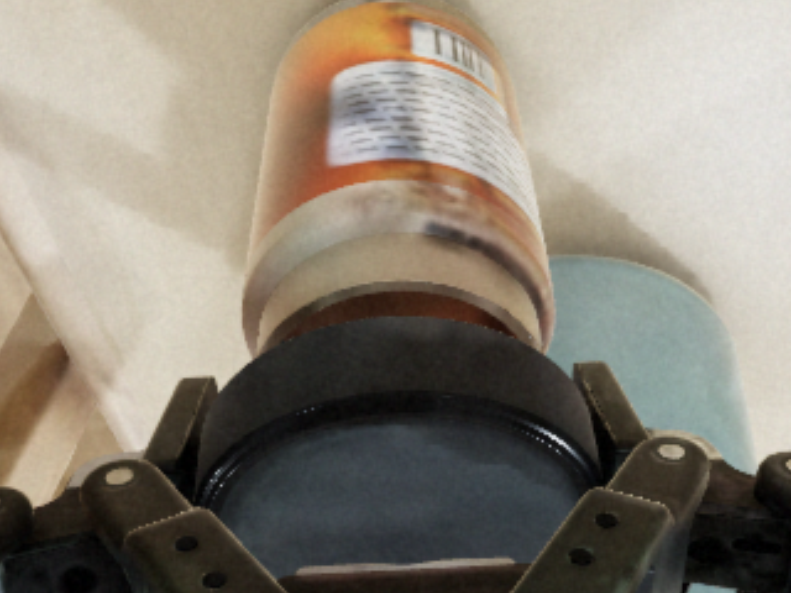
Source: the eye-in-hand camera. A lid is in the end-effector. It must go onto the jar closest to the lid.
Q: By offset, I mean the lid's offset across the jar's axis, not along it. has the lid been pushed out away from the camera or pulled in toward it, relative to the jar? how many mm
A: pulled in toward the camera, 15.0 mm

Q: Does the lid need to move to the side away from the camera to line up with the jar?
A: Yes

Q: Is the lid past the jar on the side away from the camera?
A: No
